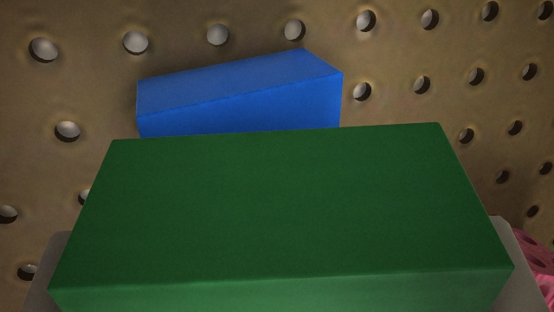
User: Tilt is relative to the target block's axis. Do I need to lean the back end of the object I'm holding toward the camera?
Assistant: Yes.
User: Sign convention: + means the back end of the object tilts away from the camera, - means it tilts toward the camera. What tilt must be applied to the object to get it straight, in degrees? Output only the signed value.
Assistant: -9
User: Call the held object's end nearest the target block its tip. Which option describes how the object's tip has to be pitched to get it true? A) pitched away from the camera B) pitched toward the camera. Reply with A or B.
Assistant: A
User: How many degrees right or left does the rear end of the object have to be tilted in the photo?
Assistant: 19° right.
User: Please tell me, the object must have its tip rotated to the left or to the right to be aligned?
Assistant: To the left.
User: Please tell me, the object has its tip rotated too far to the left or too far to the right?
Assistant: Too far to the right.
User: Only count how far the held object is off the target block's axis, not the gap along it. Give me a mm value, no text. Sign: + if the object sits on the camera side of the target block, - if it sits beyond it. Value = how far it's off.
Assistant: 4.5
